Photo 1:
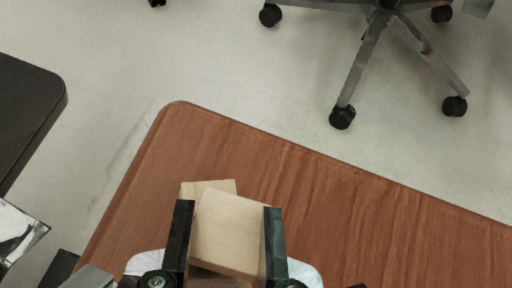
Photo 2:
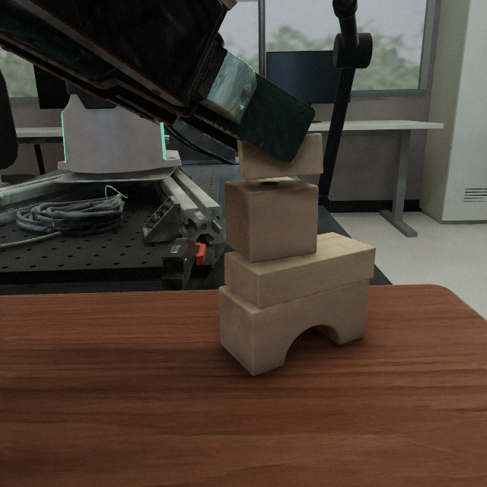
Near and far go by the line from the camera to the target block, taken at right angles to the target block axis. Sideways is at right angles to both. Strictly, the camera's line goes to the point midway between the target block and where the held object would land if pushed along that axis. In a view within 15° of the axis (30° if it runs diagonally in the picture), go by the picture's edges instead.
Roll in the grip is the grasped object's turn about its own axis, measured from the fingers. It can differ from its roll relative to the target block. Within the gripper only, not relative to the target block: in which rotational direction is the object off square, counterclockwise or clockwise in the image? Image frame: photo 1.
Clockwise
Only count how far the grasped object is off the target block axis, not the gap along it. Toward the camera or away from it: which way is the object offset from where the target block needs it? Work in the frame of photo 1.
Away
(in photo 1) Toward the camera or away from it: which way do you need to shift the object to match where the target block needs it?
Toward
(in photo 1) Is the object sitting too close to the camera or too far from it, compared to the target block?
Too far
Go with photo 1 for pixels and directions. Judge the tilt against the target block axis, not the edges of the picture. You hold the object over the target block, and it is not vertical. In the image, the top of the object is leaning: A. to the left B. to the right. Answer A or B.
A
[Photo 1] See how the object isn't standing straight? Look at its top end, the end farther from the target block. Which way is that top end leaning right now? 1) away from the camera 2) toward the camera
2
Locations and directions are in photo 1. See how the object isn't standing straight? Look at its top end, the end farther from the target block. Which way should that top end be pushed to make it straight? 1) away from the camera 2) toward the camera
1
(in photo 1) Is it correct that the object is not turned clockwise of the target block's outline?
No
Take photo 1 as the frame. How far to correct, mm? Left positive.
7.4 mm
